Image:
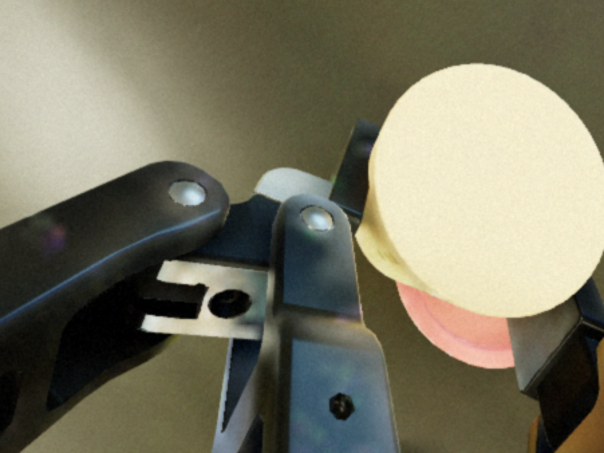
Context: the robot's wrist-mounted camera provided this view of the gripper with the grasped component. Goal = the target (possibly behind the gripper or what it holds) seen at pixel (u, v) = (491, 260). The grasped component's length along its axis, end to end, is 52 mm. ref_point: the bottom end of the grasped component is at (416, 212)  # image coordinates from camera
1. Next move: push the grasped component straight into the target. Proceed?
No. Tilt the grasped component's tail end 2° down in the image, pivoting on its leading end. Move the grasped component 14.4 mm down in the image and 21.2 mm away from the camera. Then guide it straight in.
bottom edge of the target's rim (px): (505, 351)
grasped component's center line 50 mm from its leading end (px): (492, 180)
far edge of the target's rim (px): (564, 252)
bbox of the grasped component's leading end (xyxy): [350, 147, 479, 285]
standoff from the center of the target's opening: 3.1 mm
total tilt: 3°
